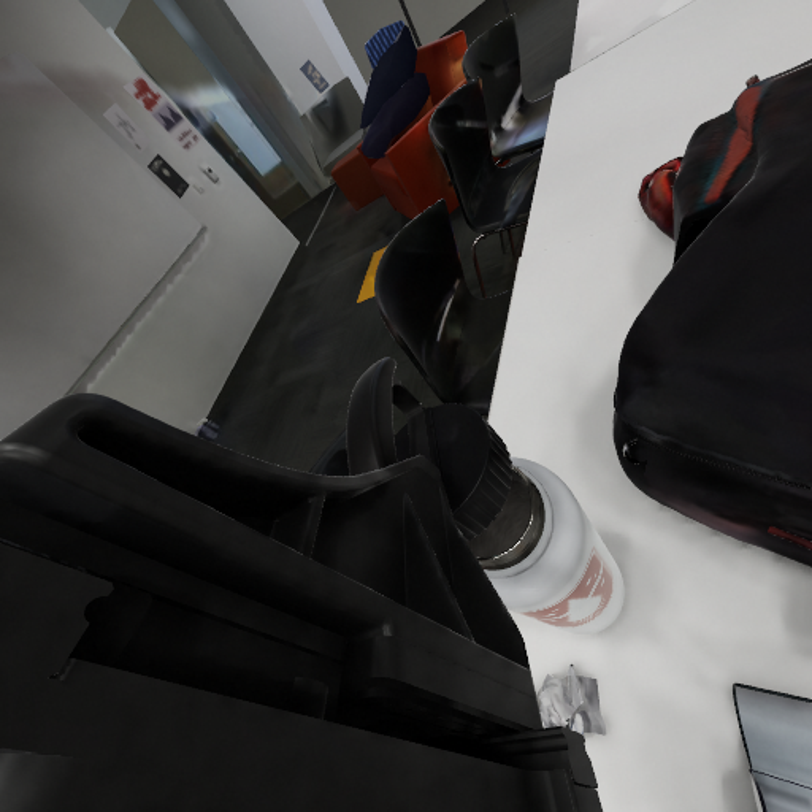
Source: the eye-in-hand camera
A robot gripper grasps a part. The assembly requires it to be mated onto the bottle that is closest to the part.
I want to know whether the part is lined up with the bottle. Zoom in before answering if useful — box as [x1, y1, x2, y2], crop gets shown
[300, 340, 610, 650]
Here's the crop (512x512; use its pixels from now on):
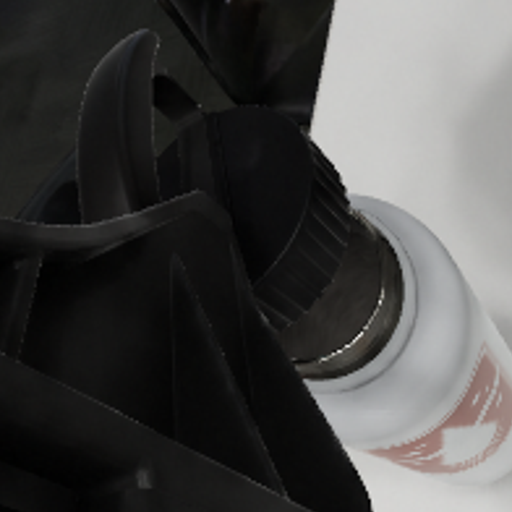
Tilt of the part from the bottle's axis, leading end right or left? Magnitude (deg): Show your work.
Leading end at (250, 235)
50 mm back along its center line: (147, 153)
If it were straight, that would be at (163, 163)
The difference has a component of 19.2 px left
At about 3.35 px/mm, that's 19.2 / 3.35 = 5.7 mm
Its back end leans asin(5.7 / 50) = 7° that way, so its leading end points right
Answer: right, 7°
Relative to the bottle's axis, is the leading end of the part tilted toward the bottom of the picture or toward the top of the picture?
down
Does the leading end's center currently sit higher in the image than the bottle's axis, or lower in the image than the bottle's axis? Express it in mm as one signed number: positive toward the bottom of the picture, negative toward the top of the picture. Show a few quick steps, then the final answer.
Leading end at (250, 235), bottle at (299, 274)
Gap along the axis ≈ 27.0 mm
Pushed straight on, it lands at (284, 263)
Its miss has a component of 13.6 px toward the top of the picture
Scale that way ≈ 2.82 px/mm
Offset = 13.6 / 2.82 = 4.8 mm
Answer: -4.8
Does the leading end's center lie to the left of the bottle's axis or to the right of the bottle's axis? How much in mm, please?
left, 4.6 mm
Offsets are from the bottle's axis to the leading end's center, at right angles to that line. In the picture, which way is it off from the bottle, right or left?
left
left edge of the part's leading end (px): (166, 263)
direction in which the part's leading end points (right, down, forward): [0.62, 0.56, 0.54]
